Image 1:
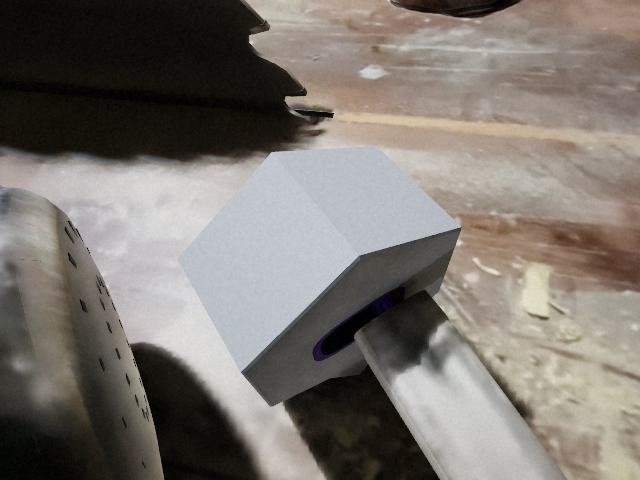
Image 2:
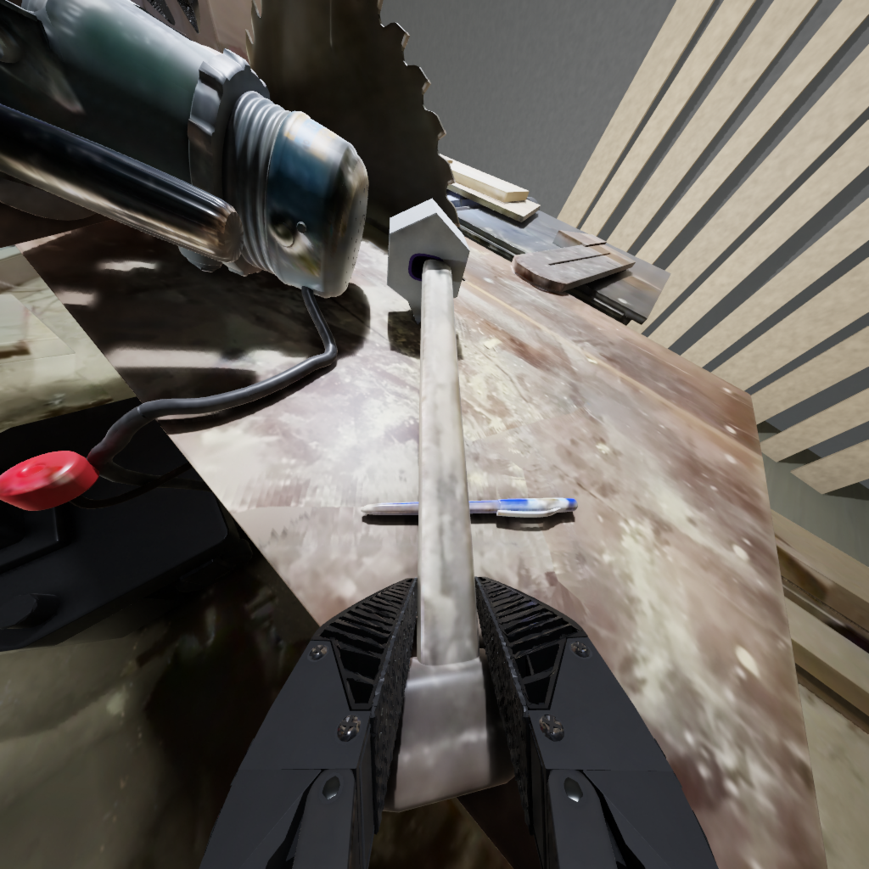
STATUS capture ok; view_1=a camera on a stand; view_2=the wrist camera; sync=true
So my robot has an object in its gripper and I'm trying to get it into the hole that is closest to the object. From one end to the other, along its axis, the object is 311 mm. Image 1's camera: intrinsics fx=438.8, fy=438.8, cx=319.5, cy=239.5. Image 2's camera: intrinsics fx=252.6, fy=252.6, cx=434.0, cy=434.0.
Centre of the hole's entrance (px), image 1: [360, 324]
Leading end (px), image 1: [388, 312]
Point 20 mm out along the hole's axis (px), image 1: [403, 380]
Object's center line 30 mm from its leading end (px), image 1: [451, 404]
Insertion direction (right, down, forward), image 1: [-0.55, -0.69, 0.48]
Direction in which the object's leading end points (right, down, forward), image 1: [-0.52, -0.78, 0.35]
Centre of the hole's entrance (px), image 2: [426, 268]
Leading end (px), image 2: [436, 269]
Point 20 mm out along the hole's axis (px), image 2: [428, 279]
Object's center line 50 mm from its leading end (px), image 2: [437, 305]
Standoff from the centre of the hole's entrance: 2.3 mm
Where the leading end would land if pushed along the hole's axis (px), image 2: [436, 268]
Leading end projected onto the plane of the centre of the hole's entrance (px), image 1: [383, 306]

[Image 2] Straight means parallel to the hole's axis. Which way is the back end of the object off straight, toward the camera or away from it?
Away from the camera, by 7°.

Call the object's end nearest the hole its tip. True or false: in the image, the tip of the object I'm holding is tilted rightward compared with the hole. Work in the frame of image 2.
True

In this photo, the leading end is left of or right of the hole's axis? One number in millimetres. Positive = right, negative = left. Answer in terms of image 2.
8.6

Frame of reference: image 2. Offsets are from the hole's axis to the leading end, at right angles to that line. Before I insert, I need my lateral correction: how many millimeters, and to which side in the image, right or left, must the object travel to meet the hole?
8.6 mm, left

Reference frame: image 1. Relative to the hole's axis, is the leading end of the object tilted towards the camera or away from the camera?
Towards

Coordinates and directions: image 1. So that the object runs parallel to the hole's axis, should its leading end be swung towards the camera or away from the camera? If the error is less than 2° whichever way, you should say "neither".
Away
